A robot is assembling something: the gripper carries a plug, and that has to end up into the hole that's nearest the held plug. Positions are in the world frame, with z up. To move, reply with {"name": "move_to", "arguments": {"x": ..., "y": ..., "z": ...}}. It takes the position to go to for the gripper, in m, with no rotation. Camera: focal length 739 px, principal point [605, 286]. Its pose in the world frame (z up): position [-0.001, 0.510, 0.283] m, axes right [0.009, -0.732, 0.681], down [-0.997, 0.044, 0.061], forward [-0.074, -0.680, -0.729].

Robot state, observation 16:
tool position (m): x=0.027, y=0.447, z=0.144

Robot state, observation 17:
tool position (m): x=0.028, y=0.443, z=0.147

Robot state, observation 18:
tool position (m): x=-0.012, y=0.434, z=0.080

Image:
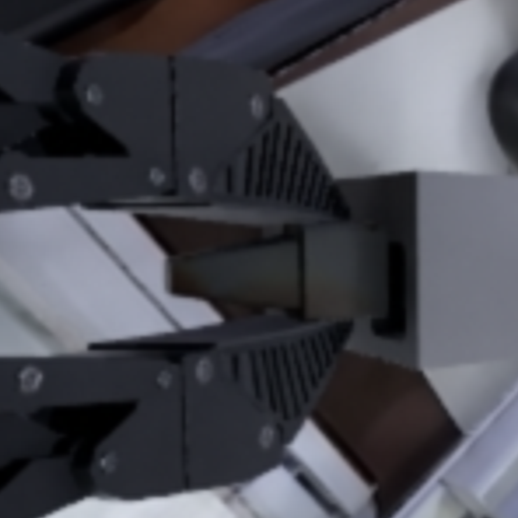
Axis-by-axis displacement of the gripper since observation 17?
x=-0.040, y=-0.009, z=-0.067
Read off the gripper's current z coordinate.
0.080
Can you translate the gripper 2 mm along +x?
{"name": "move_to", "arguments": {"x": -0.010, "y": 0.434, "z": 0.080}}
